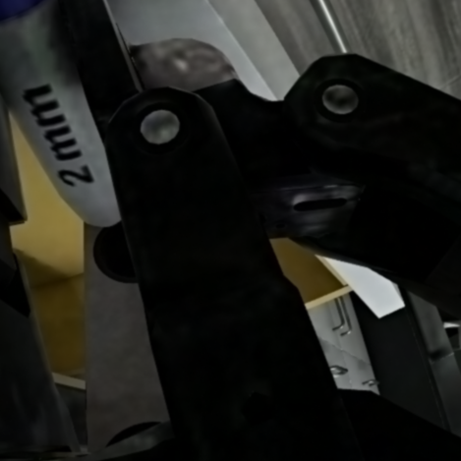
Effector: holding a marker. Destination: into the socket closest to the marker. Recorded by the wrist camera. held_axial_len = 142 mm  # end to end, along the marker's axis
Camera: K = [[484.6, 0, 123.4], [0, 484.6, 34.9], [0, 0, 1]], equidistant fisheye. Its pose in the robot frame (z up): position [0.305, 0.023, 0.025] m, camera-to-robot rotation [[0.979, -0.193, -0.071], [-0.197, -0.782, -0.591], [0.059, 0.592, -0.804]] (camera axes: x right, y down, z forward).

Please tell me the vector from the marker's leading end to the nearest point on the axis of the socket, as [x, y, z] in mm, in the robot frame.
[5.6, 0.0, 7.0]
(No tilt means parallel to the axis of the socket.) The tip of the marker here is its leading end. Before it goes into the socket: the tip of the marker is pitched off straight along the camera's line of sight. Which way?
Away from the lens
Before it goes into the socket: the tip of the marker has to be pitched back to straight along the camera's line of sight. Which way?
Toward the lens
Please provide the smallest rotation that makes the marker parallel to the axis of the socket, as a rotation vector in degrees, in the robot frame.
[-6, 0, 0]
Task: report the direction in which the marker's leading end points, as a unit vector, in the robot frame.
[0.00, -0.99, -0.10]
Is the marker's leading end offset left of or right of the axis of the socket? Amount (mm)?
3 mm left
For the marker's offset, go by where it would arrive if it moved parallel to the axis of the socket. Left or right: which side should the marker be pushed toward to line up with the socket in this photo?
right
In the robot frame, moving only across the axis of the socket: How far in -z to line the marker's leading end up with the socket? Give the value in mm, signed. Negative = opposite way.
-7
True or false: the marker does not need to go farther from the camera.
True
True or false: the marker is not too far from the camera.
False
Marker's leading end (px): (107, 211)
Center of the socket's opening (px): (134, 246)
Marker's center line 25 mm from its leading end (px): (85, 168)
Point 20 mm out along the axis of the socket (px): (121, 213)
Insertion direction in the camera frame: [0.20, 0.78, 0.59]
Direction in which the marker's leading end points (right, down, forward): [0.19, 0.72, 0.67]
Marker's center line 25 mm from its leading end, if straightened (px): (85, 160)
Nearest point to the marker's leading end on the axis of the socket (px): (127, 229)
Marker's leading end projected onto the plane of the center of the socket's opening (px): (115, 230)
